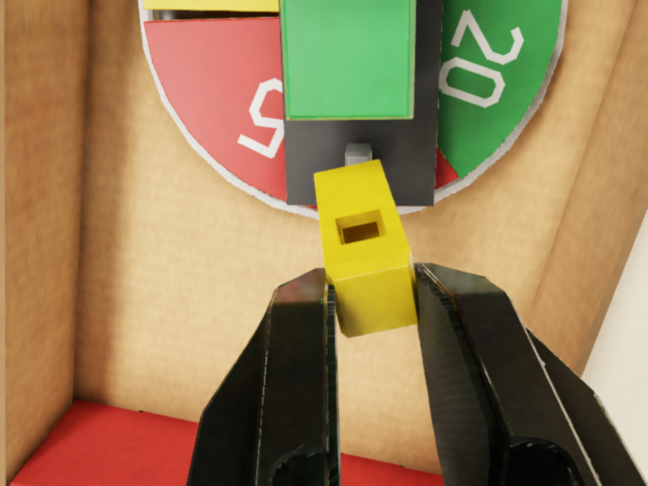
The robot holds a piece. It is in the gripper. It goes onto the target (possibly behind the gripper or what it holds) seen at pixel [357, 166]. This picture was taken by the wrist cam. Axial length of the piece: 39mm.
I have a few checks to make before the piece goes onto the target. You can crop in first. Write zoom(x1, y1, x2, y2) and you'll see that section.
zoom(270, 140, 420, 290)
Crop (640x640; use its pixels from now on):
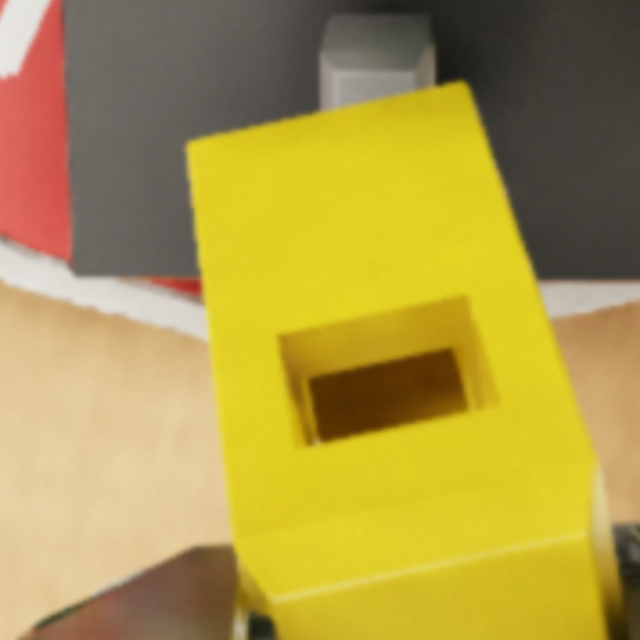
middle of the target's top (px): (374, 113)
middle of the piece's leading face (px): (351, 234)
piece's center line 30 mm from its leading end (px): (427, 567)
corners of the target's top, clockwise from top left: (324, 63), (425, 63), (424, 161), (325, 161)
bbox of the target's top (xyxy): [324, 63, 425, 161]
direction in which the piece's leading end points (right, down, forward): [-0.06, -0.51, 0.86]

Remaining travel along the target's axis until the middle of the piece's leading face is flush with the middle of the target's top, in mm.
Unclear from nearly end-on: about 10 to 27 mm. A look from the side would help.
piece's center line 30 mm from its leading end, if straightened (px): (316, 449)
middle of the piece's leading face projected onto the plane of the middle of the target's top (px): (370, 120)

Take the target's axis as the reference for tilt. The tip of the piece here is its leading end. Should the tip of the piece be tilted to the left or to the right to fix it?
The tip should be tilted to the right.

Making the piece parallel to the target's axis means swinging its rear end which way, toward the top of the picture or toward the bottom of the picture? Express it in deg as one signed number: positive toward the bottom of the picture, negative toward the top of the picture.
-10

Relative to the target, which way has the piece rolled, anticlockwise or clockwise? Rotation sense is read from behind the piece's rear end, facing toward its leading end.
anticlockwise
